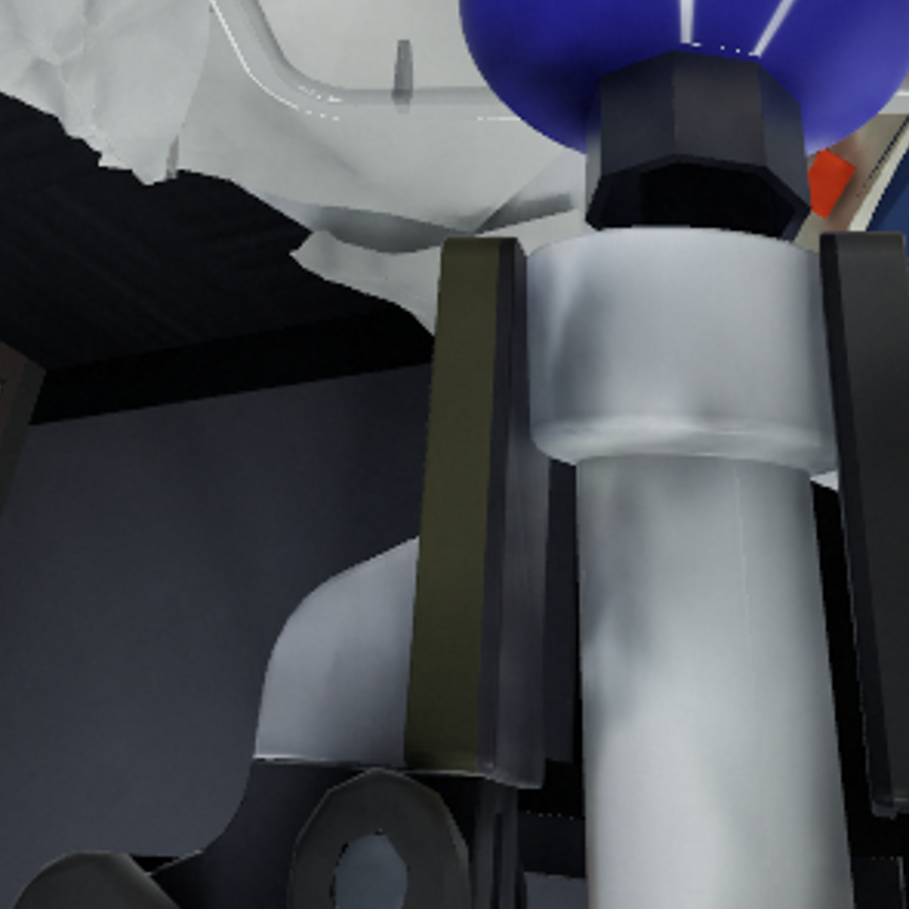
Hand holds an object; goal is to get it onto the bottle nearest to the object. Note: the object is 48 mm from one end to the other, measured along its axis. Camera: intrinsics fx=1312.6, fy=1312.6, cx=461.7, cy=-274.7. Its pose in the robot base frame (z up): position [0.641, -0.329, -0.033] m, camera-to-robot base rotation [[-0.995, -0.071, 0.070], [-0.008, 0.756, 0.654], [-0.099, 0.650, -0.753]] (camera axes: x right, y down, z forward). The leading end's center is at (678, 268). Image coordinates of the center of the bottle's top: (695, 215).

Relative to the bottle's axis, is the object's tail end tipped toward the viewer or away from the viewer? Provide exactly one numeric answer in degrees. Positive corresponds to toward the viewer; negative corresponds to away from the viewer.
-13
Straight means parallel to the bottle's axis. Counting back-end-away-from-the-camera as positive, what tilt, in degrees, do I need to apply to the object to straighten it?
-13 degrees
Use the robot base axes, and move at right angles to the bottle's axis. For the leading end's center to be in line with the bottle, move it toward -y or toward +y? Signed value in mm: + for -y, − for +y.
-7.6
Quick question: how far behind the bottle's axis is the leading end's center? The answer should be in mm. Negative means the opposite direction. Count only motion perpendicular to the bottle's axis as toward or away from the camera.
-7.9
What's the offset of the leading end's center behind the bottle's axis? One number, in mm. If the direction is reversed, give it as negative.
-7.9
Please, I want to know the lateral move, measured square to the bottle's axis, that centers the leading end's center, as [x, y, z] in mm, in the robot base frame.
[-2.8, 7.6, 0.0]
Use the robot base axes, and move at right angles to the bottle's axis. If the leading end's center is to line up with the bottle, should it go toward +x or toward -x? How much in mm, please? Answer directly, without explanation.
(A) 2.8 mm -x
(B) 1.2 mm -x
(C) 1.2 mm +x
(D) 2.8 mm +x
A
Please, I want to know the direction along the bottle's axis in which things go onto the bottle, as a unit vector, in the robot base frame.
[0.00, 0.00, -1.00]
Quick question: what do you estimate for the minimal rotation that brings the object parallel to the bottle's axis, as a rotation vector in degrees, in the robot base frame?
[13, 2, 0]
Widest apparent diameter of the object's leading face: 310 px
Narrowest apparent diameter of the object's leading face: 79 px
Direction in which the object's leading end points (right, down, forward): [0.06, -0.81, 0.59]
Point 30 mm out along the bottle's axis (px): (707, 550)
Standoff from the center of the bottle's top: 9.7 mm
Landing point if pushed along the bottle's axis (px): (675, 172)
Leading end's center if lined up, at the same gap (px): (698, 310)
